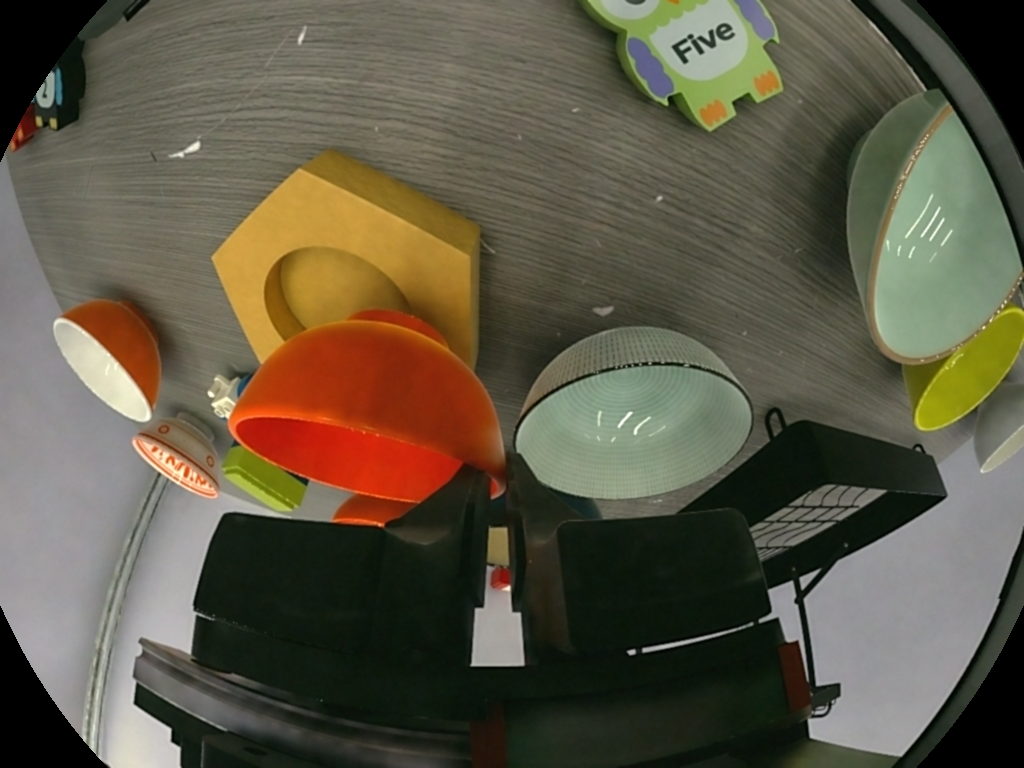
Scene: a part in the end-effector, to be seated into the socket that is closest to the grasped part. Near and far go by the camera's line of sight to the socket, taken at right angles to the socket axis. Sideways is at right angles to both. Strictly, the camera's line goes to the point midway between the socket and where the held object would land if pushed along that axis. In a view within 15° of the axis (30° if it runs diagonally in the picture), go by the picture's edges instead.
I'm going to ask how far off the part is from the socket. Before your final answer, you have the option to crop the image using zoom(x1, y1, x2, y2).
zoom(140, 110, 620, 590)
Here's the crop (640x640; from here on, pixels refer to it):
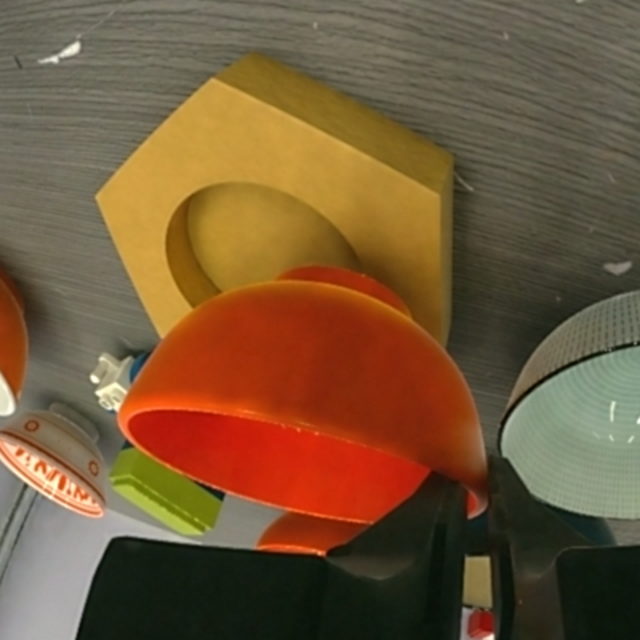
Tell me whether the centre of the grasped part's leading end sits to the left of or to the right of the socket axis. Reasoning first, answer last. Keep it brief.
Leading end at x=338, y=311, socket at x=261, y=281
Gap along the axis ≈ 5.4 mm
Pushed straight in, it lands at x=342, y=300
Its miss has a component of 81.7 px to the right
Scale that way ≈ 2.81 px/mm
Offset = 81.7 / 2.81 = 29.1 mm
=> right
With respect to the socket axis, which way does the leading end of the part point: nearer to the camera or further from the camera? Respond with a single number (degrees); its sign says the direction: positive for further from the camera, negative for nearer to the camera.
-10
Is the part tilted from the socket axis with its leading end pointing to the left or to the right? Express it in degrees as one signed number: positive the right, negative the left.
-7
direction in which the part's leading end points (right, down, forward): [0.07, -0.88, 0.47]
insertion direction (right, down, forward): [0.08, -0.75, 0.65]
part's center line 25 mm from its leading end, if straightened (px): x=316, y=367
